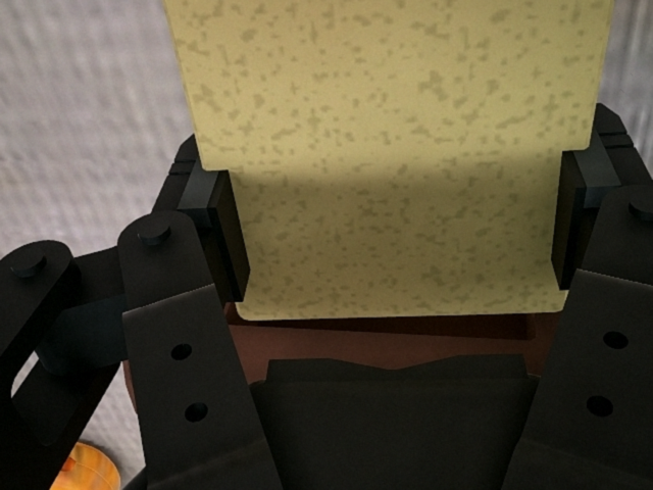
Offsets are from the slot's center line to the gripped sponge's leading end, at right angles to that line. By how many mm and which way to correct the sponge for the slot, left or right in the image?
4.0 mm left
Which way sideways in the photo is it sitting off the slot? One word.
right
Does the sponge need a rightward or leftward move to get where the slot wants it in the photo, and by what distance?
Leftward, 4.0 mm
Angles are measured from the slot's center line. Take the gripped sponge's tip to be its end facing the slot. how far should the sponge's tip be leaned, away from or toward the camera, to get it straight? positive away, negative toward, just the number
+5°
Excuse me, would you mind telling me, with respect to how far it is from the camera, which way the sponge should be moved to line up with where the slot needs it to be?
Farther from the camera
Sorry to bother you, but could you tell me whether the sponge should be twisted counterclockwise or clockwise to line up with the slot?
Clockwise
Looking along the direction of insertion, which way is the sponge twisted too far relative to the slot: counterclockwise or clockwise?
counterclockwise
